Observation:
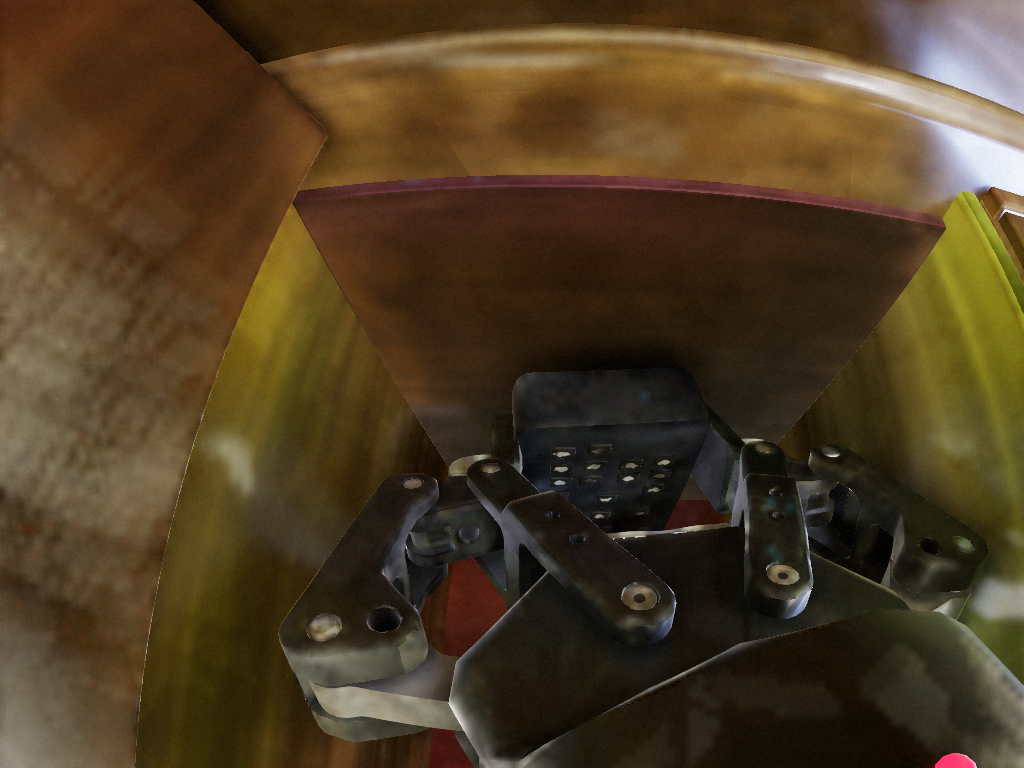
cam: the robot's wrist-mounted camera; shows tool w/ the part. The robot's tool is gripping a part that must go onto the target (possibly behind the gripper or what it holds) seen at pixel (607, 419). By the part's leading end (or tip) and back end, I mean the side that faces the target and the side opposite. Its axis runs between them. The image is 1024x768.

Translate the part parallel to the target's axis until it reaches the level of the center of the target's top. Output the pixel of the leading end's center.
[587, 430]

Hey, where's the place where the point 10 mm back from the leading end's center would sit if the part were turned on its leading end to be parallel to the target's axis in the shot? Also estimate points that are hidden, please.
[584, 506]

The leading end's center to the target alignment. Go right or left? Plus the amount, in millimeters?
8.2 mm right

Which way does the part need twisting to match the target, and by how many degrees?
Counterclockwise, 5°

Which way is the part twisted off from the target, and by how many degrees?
Clockwise, 5°

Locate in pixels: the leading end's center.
[585, 482]

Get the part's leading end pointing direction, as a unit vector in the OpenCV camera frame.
[-0.04, -0.73, 0.68]

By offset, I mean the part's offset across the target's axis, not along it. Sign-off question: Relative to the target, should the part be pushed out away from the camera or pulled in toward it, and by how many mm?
In toward the camera, 11.9 mm

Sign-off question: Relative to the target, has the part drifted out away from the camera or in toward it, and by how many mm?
Out away from the camera, 11.9 mm

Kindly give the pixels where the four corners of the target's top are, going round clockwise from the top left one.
[288, 201], [950, 227], [722, 500], [462, 490]

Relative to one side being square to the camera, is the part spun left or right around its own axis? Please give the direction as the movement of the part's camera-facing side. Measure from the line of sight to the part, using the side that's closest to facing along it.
right

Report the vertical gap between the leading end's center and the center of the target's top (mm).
23.1

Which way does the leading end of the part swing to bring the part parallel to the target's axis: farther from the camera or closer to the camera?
closer

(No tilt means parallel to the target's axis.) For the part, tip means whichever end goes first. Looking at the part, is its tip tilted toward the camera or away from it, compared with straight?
away
